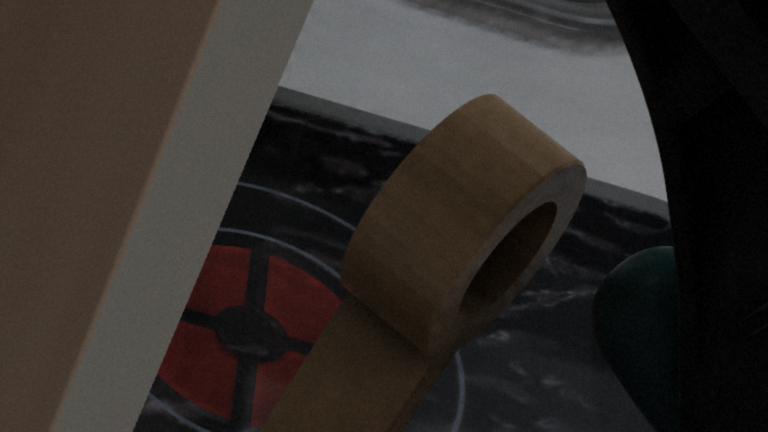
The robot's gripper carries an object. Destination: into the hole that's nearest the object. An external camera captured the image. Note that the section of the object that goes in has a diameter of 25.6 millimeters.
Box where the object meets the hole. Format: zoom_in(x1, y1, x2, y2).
zoom_in(358, 22, 768, 432)
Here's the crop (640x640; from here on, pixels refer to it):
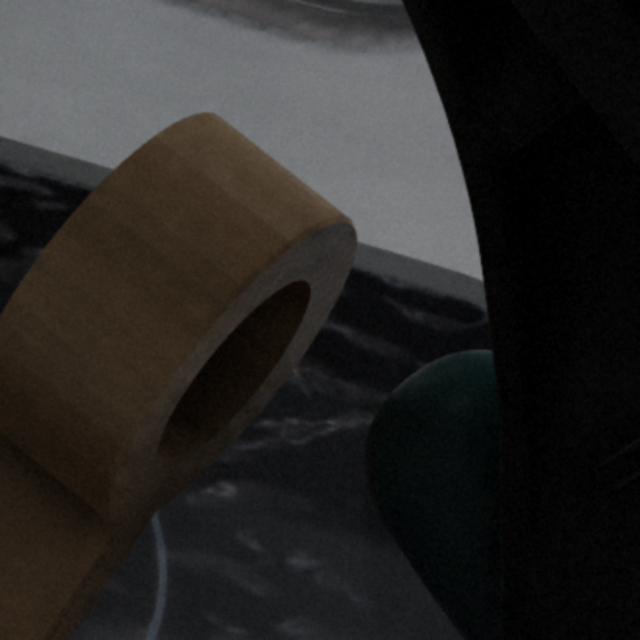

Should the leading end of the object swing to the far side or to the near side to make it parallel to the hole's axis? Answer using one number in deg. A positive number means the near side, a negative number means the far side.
-11

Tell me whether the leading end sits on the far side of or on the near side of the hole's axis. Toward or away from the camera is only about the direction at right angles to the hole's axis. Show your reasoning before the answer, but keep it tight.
Leading end at [409, 376], hole at [234, 374]
Gap along the axis ≈ 15.1 mm
Pushed straight in, it lands at [308, 297]
Its miss has a component of 9.8 px to the far side
Scale that way ≈ 2.11 px/mm
Offset = 9.8 / 2.11 = 4.6 mm
Answer: far side

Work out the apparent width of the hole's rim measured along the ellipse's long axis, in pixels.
235 px

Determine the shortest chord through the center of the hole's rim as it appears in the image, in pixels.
57 px

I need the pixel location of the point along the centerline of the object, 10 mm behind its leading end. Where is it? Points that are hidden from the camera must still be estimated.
[463, 445]

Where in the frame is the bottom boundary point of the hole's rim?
[160, 466]

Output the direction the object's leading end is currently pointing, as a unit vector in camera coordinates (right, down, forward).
[-0.61, -0.79, 0.08]

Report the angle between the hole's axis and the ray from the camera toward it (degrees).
76 degrees

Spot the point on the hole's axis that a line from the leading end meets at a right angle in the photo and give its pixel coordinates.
[335, 455]
